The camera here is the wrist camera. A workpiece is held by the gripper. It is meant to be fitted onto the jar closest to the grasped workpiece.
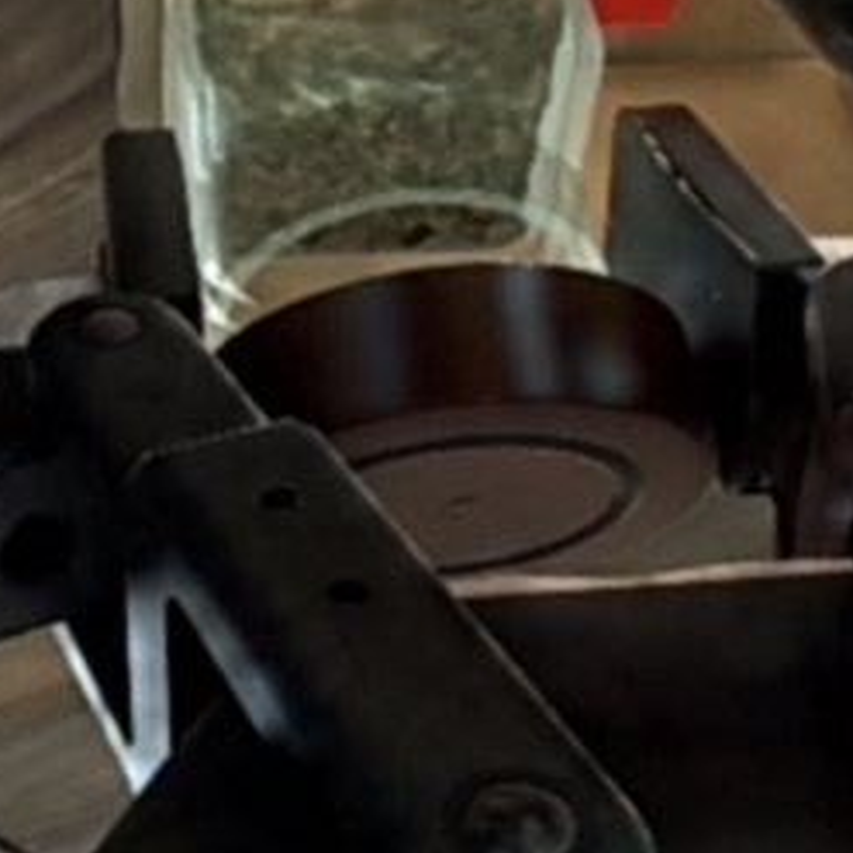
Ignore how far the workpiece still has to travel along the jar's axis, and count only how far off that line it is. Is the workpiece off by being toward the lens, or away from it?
Toward the lens, 2.7 mm.
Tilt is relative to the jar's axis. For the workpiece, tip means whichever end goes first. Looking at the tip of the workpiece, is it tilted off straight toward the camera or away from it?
Toward
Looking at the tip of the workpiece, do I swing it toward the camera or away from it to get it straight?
Away
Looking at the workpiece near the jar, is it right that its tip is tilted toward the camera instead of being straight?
Yes
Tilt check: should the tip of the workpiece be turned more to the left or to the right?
left
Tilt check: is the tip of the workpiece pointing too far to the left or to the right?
right
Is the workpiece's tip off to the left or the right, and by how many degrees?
The right, 2°
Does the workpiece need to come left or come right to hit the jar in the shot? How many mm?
Left, 1.6 mm
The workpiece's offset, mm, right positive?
1.6 mm
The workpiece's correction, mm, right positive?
-1.6 mm
